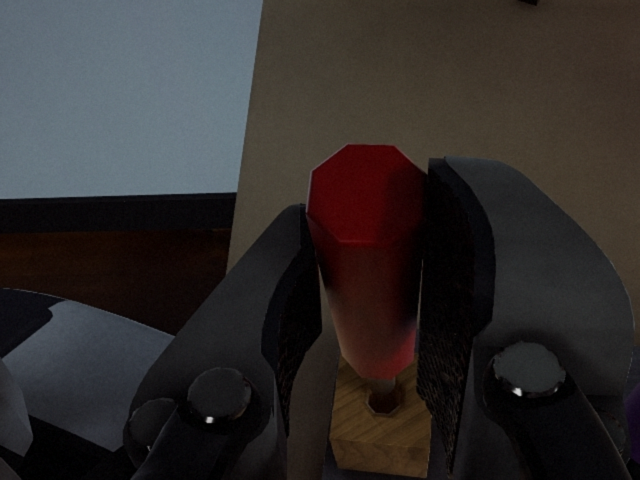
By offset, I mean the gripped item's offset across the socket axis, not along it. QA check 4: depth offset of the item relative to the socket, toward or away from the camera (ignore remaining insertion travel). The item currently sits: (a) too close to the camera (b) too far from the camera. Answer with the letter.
b
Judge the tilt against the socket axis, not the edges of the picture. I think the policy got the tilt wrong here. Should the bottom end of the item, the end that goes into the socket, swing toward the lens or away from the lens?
toward
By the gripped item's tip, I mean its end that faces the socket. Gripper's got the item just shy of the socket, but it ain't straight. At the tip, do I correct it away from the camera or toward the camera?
Toward
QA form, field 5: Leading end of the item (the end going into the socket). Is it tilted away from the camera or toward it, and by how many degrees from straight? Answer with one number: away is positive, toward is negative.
8°
